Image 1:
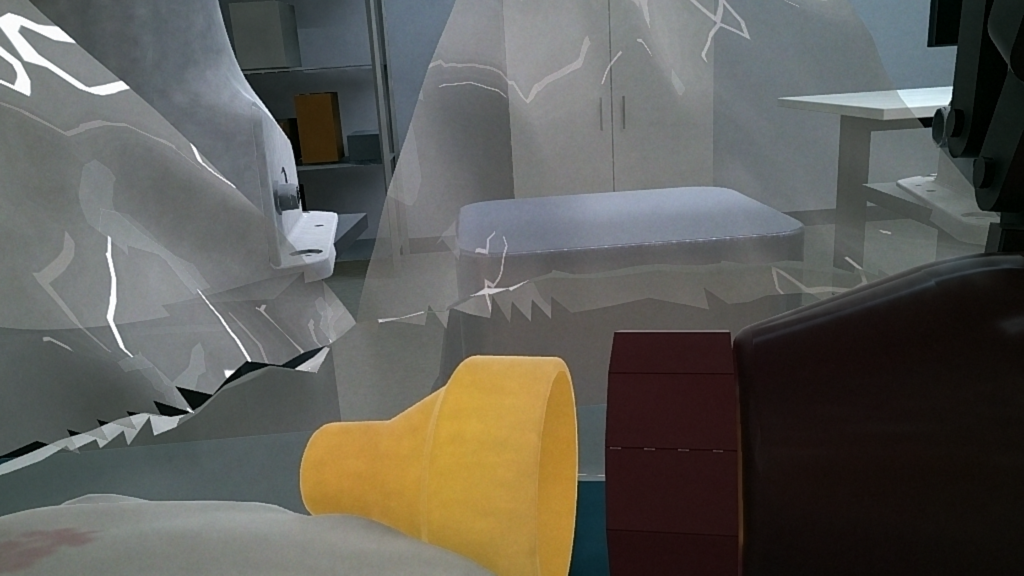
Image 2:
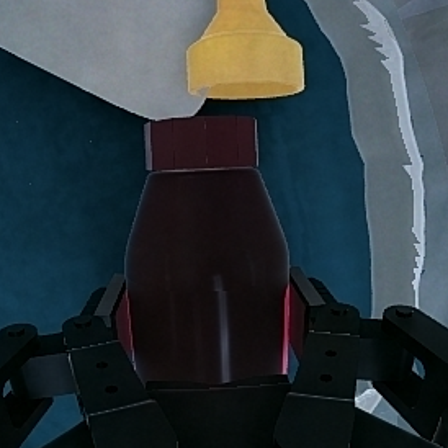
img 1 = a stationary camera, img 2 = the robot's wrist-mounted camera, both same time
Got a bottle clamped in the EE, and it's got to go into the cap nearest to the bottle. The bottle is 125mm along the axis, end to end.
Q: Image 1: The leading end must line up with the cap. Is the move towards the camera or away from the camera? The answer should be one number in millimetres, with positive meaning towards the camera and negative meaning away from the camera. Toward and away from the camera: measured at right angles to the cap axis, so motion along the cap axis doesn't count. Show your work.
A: Image 1: leading end at [618, 459], cap at [559, 484]
Image 2: leading end at [200, 121], cap at [246, 91]
Let g be the gap along the axis, d the offset away from image 1's camera, and s the offset downward in image 1
s ≈ -4.1 mm
In image 1 it looks 8.2 mm out along the axis: 0.99 g + 0.17 d = 8.2
In image 2 it looks -15.5 mm across the axis (right is positive): 0.8 d - 0.61 s = -15.5
Solving: g = 12.1 mm, d = -22.5 mm
=> -22.5
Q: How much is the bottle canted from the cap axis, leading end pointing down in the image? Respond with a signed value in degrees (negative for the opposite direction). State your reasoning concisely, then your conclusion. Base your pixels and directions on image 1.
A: Leading end at [618, 459]
30 mm back along its center line: [847, 468]
If it were straight, that would be at [847, 471]
The difference has a component of 3.4 px up in the image
At about 7.78 px/mm, that's 3.4 / 7.78 = 0.4 mm
Its rear end leans asin(0.4 / 30) = 1° that way, so its leading end points down in the image
=> +1
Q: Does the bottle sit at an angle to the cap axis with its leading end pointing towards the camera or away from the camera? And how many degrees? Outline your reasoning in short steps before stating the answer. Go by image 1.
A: Leading end at [618, 459]
30 mm back along its center line: [847, 468]
If it were straight, that would be at [847, 471]
The difference has a component of 0.0 px away from the camera
At about 1.37 px/mm, that's 0.0 / 1.37 = 0.0 mm
Its rear end leans asin(0.0 / 30) = 0° that way
=> 0°
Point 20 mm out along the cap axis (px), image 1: [679, 491]
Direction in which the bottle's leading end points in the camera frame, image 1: [-0.97, 0.01, 0.23]
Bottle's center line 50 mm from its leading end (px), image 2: [207, 269]
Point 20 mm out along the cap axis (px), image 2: [248, 144]
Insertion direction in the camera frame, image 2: [-0.04, -0.99, -0.13]
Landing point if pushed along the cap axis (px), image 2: [199, 85]
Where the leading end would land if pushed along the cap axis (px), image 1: [534, 455]
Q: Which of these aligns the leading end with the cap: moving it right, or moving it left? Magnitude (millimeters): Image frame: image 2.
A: Right, 16.4 mm
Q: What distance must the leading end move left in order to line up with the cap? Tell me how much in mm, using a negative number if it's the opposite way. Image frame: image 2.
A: -16.4
